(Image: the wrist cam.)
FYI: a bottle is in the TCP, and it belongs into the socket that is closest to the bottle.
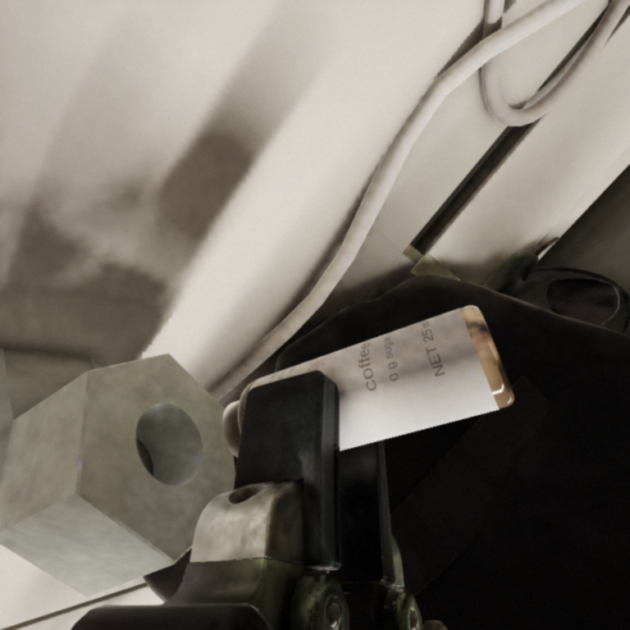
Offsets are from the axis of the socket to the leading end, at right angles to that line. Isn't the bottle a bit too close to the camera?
No
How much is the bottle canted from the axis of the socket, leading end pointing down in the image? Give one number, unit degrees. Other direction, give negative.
-8
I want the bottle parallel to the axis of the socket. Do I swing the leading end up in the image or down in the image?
down
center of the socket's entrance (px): (171, 442)
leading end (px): (240, 430)
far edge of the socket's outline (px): (198, 430)
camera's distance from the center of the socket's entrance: 13.3 cm
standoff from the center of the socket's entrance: 21.3 mm
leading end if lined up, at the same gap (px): (226, 414)
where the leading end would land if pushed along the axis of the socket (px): (185, 457)
